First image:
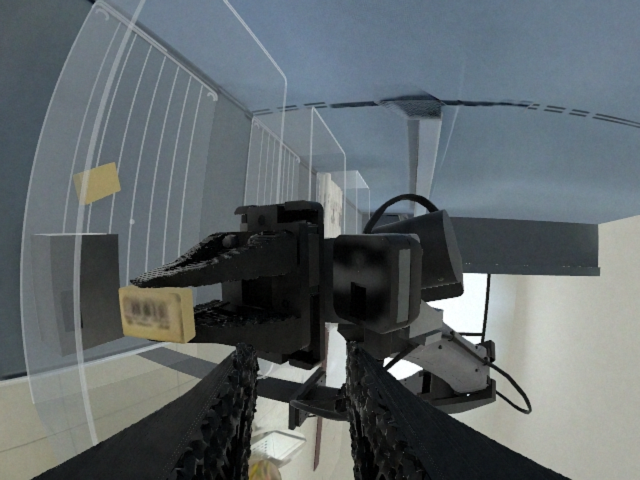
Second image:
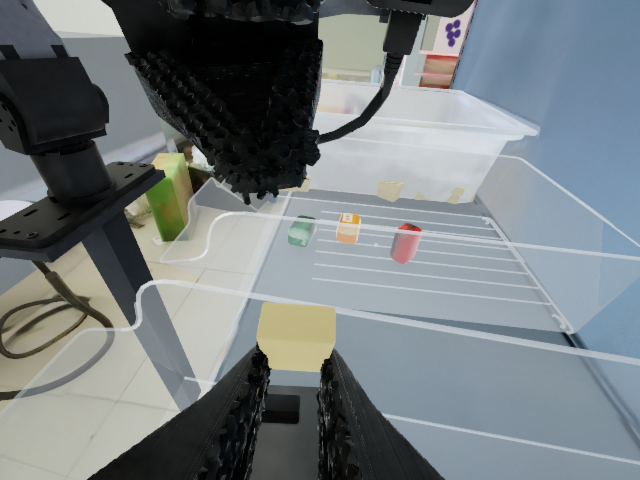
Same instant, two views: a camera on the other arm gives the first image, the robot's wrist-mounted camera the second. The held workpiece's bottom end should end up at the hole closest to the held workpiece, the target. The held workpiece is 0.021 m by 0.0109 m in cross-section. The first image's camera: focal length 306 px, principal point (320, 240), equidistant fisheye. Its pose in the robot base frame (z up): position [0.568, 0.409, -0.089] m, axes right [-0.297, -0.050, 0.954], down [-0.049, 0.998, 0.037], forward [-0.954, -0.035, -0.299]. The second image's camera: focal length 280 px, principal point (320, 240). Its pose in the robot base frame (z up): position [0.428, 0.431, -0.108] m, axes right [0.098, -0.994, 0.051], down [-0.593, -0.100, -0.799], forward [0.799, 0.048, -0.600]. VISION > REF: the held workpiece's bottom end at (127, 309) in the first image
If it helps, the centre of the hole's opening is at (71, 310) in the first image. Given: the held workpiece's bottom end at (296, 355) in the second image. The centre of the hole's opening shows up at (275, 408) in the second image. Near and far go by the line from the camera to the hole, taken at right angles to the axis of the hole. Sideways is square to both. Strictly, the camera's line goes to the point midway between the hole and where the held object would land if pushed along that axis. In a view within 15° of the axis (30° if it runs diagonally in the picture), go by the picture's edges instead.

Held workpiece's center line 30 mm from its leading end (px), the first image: (184, 315)
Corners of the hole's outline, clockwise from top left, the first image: (60, 291), (79, 288), (83, 328), (65, 332)
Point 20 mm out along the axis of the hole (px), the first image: (88, 318)
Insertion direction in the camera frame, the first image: [-0.95, -0.04, 0.30]
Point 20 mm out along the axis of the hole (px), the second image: (273, 388)
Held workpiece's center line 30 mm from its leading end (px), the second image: (297, 324)
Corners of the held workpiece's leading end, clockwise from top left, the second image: (269, 338), (325, 341), (324, 373), (264, 369)
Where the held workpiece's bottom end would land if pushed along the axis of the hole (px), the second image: (296, 416)
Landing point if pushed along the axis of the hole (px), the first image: (74, 291)
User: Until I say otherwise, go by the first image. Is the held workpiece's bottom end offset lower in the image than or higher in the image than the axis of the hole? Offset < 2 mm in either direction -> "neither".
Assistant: Higher
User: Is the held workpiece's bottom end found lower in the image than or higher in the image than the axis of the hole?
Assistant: Higher
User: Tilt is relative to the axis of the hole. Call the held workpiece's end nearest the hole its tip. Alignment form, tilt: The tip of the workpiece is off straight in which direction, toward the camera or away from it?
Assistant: The tip is off straight by 13° toward the camera.
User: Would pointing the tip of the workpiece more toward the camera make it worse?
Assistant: Yes
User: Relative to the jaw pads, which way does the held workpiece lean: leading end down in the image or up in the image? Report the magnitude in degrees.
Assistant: Up, 1°
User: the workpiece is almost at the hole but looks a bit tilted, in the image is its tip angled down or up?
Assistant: its tip is angled down.
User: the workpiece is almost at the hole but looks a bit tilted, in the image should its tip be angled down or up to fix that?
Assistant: its tip should be angled up.
